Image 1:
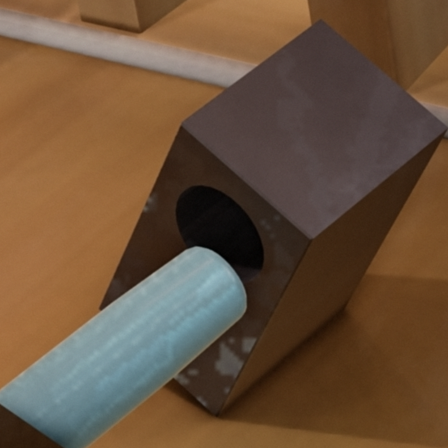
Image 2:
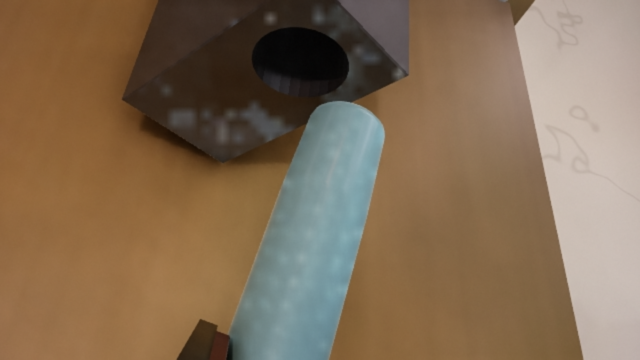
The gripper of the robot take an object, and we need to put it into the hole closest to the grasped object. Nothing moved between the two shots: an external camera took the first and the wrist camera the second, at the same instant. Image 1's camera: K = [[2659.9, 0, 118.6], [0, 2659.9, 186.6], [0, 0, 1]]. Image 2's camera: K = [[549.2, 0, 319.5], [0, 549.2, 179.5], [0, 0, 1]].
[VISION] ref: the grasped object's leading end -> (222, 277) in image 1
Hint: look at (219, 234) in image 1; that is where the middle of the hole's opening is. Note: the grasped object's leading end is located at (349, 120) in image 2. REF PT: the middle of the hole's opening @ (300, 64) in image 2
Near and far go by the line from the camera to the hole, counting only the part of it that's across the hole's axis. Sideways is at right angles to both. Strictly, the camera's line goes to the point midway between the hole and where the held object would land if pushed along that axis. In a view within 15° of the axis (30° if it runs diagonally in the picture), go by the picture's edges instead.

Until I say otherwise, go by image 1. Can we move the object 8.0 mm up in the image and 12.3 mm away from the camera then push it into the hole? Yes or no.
No. Swing the object's back end 12 degrees towards the camera, pivoting on its leading end. Then make that move, and push it straight in.
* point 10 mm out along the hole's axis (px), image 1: (192, 256)
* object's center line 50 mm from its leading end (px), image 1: (59, 406)
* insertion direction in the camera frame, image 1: [0.65, -0.49, 0.59]
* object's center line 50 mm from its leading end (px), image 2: (291, 305)
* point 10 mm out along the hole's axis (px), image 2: (296, 92)
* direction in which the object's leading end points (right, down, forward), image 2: [0.28, -0.85, 0.44]
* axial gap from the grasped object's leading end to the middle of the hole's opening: 16.1 mm
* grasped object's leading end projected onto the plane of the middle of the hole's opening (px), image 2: (353, 73)
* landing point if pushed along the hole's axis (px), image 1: (265, 241)
